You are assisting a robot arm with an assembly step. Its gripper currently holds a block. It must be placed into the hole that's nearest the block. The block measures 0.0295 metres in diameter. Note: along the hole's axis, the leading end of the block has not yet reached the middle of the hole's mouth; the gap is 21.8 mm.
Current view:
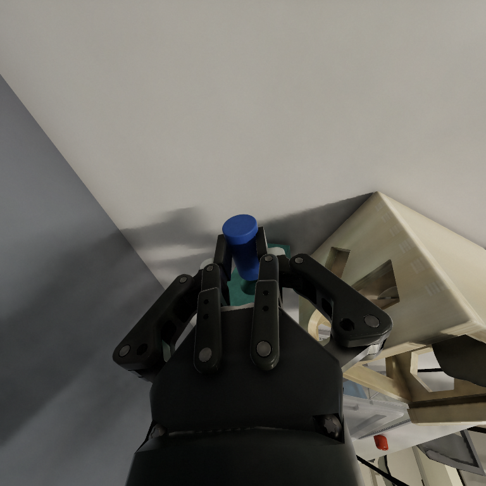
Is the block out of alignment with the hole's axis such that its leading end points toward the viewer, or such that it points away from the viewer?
away
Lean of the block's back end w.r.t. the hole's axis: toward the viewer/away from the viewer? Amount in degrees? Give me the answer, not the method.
5° toward
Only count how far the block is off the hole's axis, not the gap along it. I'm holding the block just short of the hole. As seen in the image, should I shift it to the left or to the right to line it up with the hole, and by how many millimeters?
To the left, 2.8 mm
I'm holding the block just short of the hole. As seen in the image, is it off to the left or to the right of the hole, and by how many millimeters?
To the right, 2.8 mm
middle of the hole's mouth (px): (253, 283)
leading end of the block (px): (252, 269)
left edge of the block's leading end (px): (238, 273)
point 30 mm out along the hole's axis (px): (247, 264)
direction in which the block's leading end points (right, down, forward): [0.21, 0.71, 0.67]
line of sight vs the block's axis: 39°
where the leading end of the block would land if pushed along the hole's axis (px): (256, 282)
